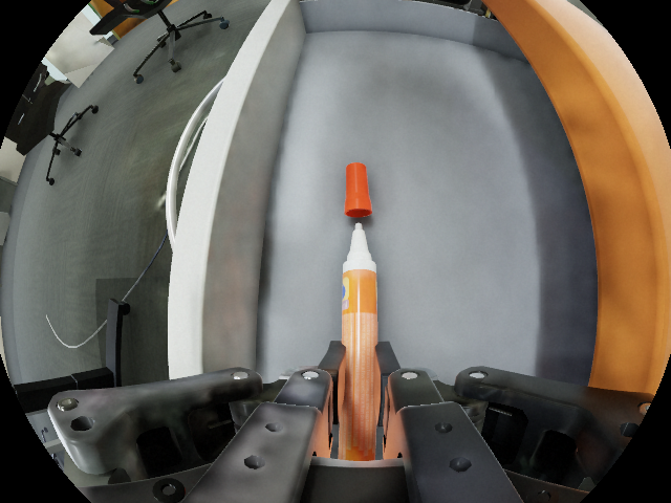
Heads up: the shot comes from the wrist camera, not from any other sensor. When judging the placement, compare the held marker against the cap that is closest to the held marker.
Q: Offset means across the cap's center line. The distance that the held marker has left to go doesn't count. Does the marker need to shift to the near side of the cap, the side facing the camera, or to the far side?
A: near
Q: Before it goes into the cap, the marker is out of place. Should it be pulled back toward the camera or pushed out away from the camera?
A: Pulled back
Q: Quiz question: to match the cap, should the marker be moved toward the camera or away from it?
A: Toward it
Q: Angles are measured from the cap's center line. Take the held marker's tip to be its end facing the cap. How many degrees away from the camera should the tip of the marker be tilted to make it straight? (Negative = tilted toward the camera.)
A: -16°
